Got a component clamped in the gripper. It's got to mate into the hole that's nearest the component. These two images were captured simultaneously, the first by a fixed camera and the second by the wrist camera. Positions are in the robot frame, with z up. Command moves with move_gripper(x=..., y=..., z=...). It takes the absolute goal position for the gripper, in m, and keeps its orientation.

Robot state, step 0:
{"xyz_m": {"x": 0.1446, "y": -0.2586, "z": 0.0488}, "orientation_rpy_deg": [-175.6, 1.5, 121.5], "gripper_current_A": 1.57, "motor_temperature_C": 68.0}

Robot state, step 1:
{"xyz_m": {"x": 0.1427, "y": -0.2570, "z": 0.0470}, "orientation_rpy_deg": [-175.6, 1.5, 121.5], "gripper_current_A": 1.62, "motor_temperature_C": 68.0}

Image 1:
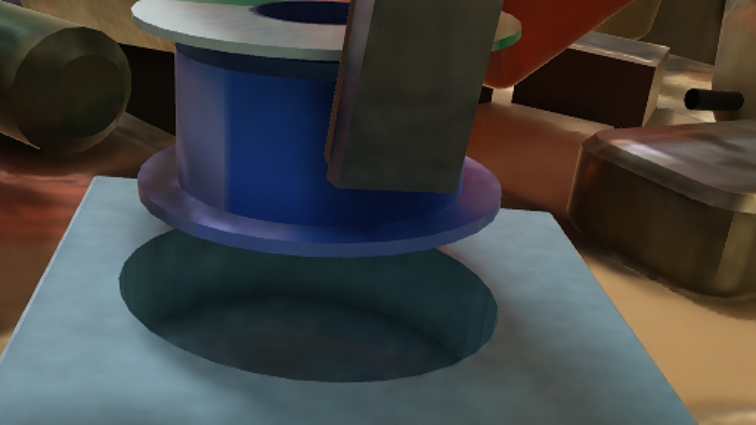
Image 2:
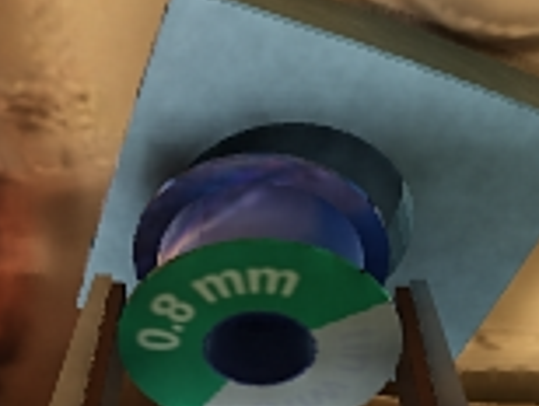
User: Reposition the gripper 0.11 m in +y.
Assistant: move_gripper(x=0.1427, y=-0.1470, z=0.0470)

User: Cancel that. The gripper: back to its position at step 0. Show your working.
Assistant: Now at {"x": 0.1427, "y": -0.2570, "z": 0.0470}
Move by {"x": 0.0019, "y": -0.0016, "z": 0.0018}
x: 0.1427 + 0.0019 = 0.1446
y: -0.2570 - 0.0016 = -0.2586
z: 0.0470 + 0.0018 = 0.0488
=> move_gripper(x=0.1446, y=-0.2586, z=0.0488)

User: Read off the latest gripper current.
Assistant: 1.62 A

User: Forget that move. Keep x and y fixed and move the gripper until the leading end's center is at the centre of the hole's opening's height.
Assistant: move_gripper(x=0.1427, y=-0.2570, z=0.0336)
